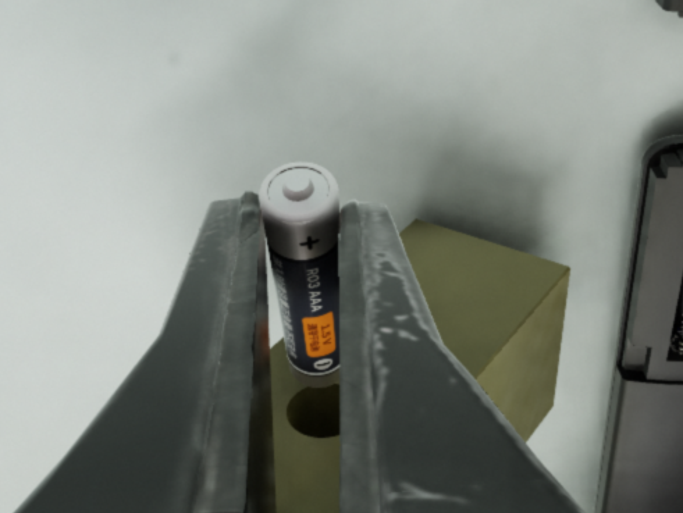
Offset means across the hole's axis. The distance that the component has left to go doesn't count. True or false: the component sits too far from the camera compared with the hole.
True
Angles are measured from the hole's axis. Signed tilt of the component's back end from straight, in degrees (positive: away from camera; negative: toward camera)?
-17°
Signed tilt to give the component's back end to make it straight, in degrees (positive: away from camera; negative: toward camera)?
+17°
